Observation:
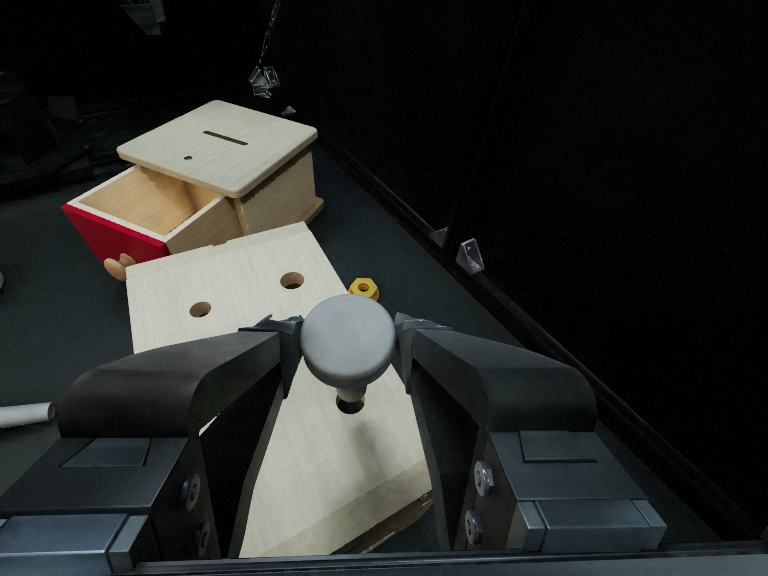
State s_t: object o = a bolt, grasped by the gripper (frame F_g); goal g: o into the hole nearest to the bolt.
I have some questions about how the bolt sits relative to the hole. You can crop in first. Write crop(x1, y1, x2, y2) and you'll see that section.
crop(260, 290, 420, 450)
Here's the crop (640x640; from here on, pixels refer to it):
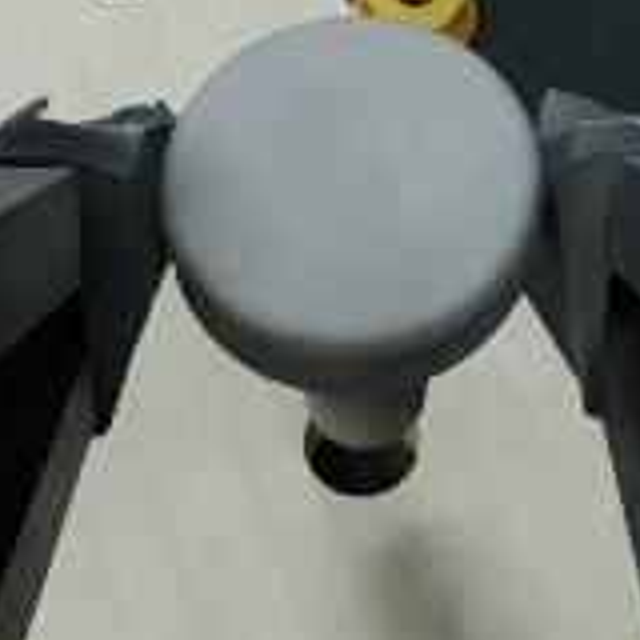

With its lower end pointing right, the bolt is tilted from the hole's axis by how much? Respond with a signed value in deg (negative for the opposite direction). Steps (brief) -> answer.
Lower end at (365, 389)
50 mm back along its center line: (355, 193)
If it were straight, that would be at (370, 148)
The difference has a component of 14.2 px left
At about 11.03 px/mm, that's 14.2 / 11.03 = 1.3 mm
Its tail end leans asin(1.3 / 50) = 1° that way, so its lower end points right
So: 1

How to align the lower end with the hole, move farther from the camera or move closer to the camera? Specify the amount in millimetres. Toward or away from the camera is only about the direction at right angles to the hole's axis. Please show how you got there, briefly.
Lower end at (365, 389), hole at (362, 439)
Gap along the axis ≈ 23.7 mm
Pushed straight in, it lands at (364, 469)
Its miss has a component of 30.6 px closer to the camera
Scale that way ≈ 7.33 px/mm
Offset = 30.6 / 7.33 = 4.2 mm
So: farther, 4.2 mm

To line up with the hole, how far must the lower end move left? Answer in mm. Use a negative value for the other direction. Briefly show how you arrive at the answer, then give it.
Lower end at (365, 389), hole at (362, 439)
Gap along the axis ≈ 23.7 mm
Pushed straight in, it lands at (364, 469)
Its miss has a component of 2.6 px right
Scale that way ≈ 7.59 px/mm
Offset = 2.6 / 7.59 = 0.3 mm
So: 0.3

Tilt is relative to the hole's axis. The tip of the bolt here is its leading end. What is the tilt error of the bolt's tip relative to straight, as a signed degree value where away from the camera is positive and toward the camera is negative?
+5°

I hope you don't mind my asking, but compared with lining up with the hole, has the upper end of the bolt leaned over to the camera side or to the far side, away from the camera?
Camera side
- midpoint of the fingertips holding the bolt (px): (359, 131)
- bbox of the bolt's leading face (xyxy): [304, 331, 426, 450]
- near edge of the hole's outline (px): (361, 497)
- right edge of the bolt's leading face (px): (426, 388)
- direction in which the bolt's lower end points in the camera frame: [-0.05, 0.58, 0.81]
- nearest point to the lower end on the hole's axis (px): (363, 357)
